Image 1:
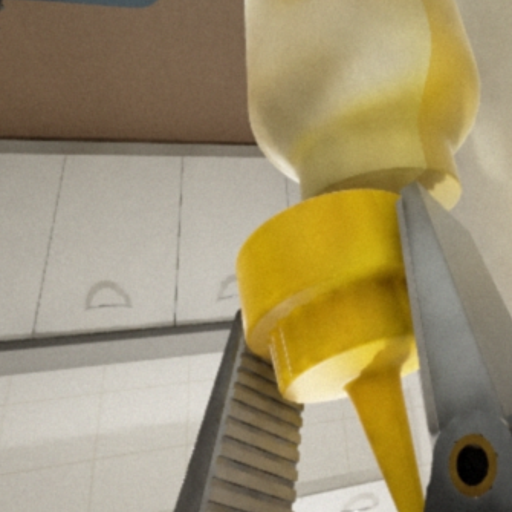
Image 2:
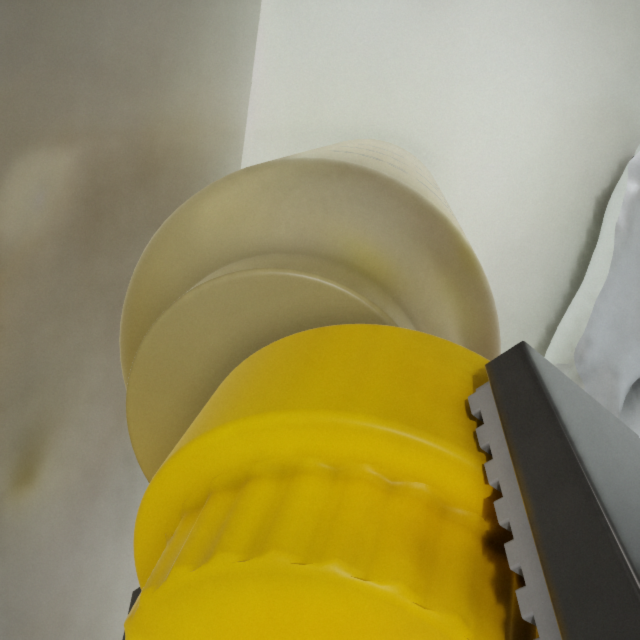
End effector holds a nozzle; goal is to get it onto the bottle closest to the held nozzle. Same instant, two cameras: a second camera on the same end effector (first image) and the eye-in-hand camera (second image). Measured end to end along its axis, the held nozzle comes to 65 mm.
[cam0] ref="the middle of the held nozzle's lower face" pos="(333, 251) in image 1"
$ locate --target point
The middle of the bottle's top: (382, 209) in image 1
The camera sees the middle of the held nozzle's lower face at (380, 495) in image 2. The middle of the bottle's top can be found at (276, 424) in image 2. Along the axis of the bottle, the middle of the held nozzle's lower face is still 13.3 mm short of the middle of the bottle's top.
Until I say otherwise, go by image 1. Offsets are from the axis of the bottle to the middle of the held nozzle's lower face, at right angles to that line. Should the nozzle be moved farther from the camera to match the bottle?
Yes

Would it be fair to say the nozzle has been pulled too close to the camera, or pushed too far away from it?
pulled

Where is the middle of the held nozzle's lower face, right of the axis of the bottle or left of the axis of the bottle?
Left

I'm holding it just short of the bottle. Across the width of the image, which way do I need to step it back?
To the right.

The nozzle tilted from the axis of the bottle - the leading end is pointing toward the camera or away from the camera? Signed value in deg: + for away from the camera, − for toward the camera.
10

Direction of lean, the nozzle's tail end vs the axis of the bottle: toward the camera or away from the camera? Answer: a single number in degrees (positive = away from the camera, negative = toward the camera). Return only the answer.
-10
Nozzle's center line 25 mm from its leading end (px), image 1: (359, 334)
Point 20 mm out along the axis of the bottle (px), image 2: (250, 486)
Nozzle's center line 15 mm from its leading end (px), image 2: (357, 577)
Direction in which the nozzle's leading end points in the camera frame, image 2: [0.26, -0.44, 0.86]
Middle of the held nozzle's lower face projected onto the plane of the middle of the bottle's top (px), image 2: (382, 453)
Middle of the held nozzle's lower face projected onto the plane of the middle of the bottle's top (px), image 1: (328, 208)

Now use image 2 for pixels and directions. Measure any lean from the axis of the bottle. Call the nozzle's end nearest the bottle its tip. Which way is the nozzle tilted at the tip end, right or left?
Right

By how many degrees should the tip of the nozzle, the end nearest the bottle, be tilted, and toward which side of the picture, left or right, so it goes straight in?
6° to the left
